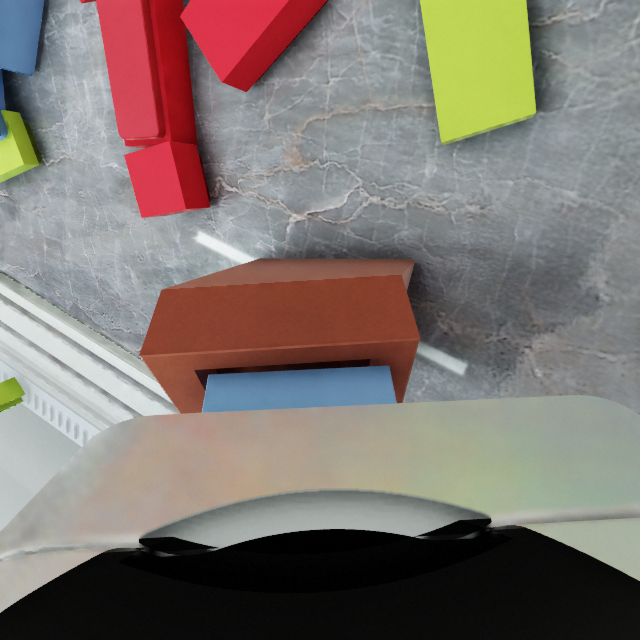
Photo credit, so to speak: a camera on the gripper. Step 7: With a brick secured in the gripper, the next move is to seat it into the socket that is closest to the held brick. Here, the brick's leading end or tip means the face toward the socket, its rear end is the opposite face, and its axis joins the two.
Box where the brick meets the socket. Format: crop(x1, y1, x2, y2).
crop(90, 230, 460, 600)
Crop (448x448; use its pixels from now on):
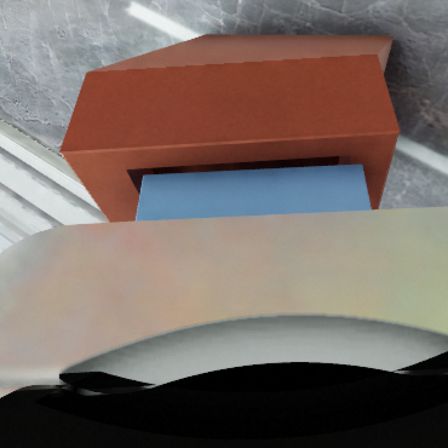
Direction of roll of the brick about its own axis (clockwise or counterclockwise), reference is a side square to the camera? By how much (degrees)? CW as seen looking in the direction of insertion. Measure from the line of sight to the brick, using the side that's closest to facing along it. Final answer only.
Counterclockwise, 2.3°
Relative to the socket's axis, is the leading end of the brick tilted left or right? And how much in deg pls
Left, 0.1°
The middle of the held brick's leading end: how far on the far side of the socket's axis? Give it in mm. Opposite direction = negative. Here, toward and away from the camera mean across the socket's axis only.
1.8
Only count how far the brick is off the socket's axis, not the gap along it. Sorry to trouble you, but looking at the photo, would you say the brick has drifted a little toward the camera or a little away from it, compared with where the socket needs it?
away
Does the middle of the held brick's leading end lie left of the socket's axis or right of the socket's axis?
Right
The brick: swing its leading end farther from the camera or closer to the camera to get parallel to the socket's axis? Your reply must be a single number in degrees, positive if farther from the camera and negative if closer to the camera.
1.2
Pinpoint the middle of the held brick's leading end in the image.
(256, 195)
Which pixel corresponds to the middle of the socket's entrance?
(244, 191)
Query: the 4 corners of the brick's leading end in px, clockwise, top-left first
(142, 174), (362, 163), (350, 213), (165, 223)
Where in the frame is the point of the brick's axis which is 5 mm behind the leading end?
(256, 210)
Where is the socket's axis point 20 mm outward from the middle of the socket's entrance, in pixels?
(243, 253)
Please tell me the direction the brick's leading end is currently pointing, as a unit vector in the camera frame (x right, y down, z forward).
[-0.05, -0.76, 0.64]
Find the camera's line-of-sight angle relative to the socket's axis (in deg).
59.2°
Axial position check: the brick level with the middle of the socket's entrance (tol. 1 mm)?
Yes
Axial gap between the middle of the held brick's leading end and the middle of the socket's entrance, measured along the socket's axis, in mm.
0.5 mm
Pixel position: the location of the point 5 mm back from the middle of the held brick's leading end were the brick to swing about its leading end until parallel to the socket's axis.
(256, 210)
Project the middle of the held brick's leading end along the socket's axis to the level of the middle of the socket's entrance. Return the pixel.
(255, 194)
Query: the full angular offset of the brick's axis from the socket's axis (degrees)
1.2°
